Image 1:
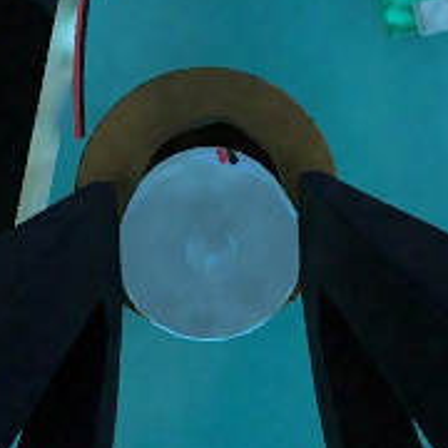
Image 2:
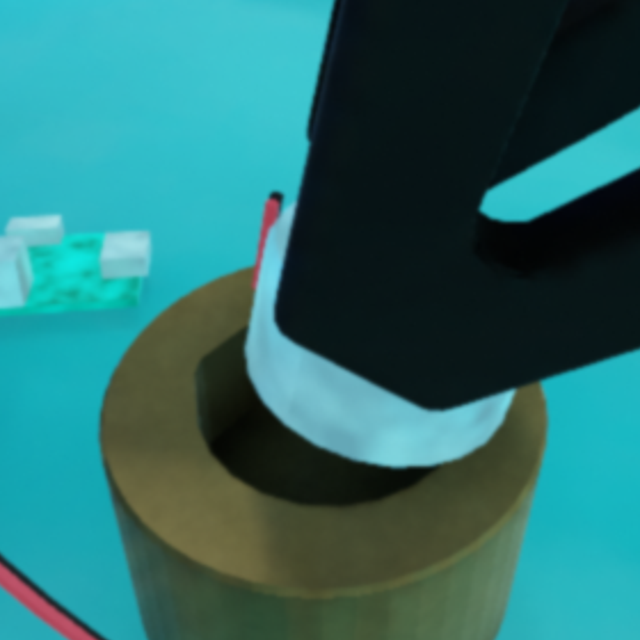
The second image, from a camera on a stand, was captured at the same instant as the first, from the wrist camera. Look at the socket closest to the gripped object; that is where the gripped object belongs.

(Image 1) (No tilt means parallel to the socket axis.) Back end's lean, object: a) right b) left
a
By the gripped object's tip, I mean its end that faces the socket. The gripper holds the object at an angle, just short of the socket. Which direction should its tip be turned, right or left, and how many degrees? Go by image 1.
Right, 5 degrees
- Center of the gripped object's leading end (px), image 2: (380, 363)
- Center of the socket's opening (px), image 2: (330, 391)
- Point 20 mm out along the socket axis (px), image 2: (331, 215)
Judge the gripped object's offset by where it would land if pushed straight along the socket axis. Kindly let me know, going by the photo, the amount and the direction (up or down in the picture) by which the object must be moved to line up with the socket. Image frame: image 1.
Up, 4.4 mm
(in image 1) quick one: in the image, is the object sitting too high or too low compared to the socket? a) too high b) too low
b
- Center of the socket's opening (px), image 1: (206, 197)
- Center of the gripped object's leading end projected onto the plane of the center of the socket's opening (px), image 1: (210, 227)
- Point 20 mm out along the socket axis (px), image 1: (195, 201)
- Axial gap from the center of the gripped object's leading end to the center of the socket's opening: 3.4 mm
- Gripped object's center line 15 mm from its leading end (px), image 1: (211, 260)
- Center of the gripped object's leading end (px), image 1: (209, 229)
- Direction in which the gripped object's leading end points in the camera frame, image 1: [-0.08, -0.09, 0.99]
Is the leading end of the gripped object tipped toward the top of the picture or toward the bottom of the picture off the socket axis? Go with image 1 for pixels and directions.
Up
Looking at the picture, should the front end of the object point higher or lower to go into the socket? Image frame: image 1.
lower
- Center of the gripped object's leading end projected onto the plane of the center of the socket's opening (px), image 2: (378, 389)
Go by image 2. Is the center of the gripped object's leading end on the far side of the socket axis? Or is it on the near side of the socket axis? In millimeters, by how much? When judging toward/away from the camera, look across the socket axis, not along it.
Far side, 0.4 mm
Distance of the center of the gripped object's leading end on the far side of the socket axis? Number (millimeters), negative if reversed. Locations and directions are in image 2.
0.4
